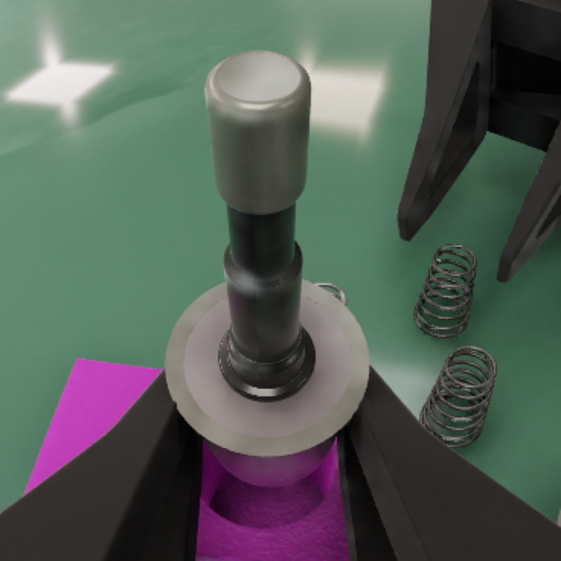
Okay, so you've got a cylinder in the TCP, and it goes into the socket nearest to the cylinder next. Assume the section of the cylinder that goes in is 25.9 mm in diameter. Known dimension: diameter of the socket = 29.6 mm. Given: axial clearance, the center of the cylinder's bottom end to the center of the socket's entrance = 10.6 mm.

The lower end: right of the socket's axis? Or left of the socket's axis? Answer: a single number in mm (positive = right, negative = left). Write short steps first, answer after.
Lower end at (270, 428), socket at (263, 464)
Gap along the axis ≈ 10.6 mm
Pushed straight in, it lands at (272, 454)
Its miss has a component of 9.6 px right
Scale that way ≈ 4.77 px/mm
Offset = 9.6 / 4.77 = 2.0 mm
Answer: 2.0
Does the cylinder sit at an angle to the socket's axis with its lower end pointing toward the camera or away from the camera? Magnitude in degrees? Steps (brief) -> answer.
If it were straight, the cylinder would be seen about 31° from end-on
It's seen about 19° from end-on
Its rear end leans 31 - 19 = 12° toward the camera, so its lower end points away from the camera
Answer: Away, 12°
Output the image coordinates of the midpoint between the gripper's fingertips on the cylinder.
(269, 371)
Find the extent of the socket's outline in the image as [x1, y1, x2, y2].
[192, 406, 334, 528]
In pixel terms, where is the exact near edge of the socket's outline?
(268, 528)
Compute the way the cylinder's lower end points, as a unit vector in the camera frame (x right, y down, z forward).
[-0.04, 0.67, 0.74]
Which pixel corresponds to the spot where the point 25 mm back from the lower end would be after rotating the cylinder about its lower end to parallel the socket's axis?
(265, 350)
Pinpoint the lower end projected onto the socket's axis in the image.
(260, 439)
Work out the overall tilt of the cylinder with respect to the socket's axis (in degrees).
12°
